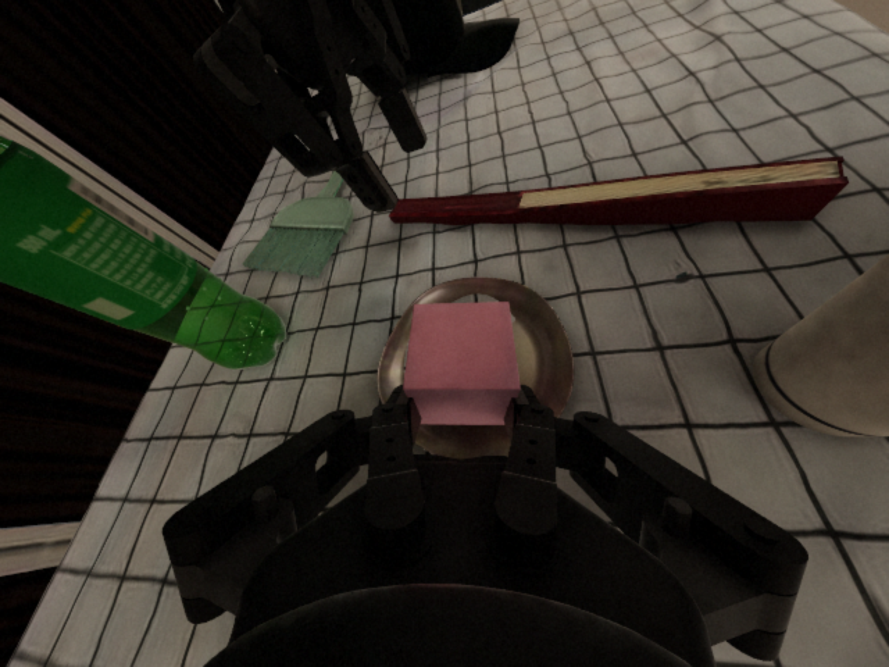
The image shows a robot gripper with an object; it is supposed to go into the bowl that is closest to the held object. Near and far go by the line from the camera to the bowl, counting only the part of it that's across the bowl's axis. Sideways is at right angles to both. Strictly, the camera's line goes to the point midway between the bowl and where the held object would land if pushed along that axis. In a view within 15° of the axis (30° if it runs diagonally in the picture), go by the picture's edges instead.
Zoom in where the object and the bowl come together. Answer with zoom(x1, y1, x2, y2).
zoom(210, 150, 720, 660)
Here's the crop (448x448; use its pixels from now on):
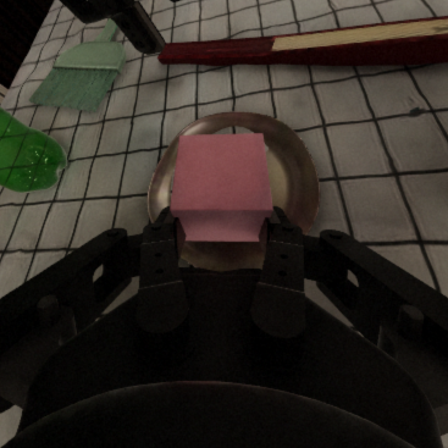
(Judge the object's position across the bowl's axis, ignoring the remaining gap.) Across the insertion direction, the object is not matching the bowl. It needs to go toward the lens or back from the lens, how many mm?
Back from the lens, 22.5 mm.
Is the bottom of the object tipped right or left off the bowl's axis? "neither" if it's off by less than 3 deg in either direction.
Left
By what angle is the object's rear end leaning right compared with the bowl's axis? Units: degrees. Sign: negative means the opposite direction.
+13.8
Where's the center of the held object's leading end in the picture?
[221, 206]
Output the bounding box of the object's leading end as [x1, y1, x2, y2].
[183, 175, 261, 242]
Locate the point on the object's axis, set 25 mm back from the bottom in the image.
[221, 189]
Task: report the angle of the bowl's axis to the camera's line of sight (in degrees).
25.1
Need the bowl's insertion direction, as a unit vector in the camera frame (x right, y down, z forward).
[0.26, 0.45, 0.86]
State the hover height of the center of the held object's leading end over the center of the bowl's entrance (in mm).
13.7
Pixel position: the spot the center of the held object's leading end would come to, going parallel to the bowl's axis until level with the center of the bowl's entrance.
[225, 211]
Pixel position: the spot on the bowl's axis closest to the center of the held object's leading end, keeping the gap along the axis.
[221, 173]
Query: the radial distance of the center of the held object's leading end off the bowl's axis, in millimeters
25.6
